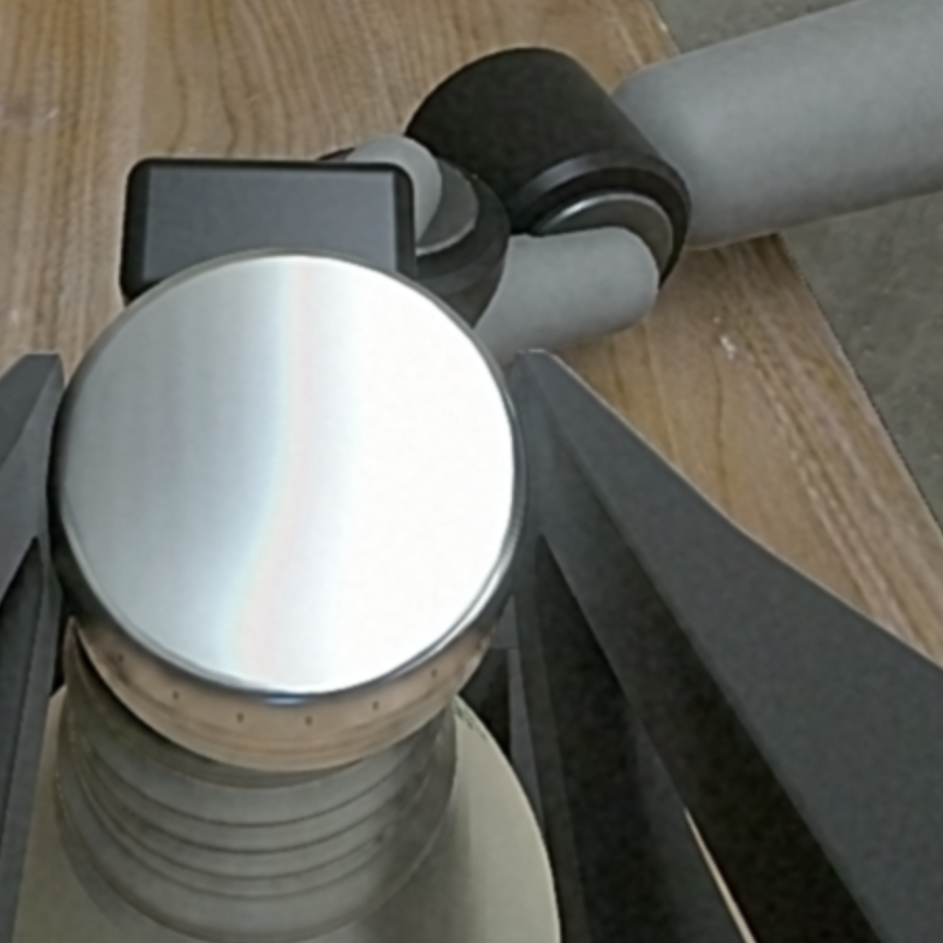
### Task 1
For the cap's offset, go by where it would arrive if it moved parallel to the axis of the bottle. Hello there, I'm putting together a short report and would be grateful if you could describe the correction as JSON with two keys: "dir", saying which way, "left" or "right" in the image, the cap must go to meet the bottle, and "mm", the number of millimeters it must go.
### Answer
{"dir": "left", "mm": 2.2}

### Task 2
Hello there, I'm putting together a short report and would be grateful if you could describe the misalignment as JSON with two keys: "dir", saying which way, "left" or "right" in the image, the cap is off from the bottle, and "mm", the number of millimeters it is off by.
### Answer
{"dir": "right", "mm": 2.2}

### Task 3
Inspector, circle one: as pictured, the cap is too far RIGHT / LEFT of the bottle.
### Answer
Right

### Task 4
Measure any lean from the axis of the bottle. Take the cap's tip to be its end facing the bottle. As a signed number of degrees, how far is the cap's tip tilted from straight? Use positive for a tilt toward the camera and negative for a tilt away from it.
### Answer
-19°

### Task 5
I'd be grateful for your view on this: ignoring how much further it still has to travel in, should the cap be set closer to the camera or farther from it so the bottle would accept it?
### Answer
closer

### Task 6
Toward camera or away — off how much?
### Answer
1.0 mm away from the camera.
